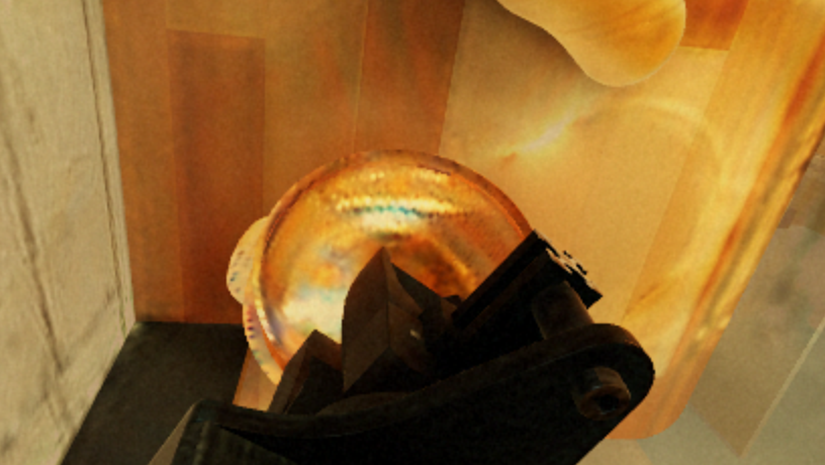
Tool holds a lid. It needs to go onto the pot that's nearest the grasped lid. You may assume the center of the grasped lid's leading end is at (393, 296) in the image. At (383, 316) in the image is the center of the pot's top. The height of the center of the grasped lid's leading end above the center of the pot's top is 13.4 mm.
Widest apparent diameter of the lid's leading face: 295 px
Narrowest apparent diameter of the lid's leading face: 263 px
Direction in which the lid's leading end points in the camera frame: [0.17, -0.42, 0.89]
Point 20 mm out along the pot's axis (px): (391, 353)
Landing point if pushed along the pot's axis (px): (387, 274)
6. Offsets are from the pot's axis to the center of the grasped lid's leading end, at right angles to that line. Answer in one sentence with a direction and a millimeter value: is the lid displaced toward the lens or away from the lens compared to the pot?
It is displaced 15.0 mm toward the lens.
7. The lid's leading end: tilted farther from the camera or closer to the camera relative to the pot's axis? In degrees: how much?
Farther, 7 degrees
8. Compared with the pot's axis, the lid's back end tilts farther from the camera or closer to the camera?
Closer
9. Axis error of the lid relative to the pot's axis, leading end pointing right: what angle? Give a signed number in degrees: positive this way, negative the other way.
+12
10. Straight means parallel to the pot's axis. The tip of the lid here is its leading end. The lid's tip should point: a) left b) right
a
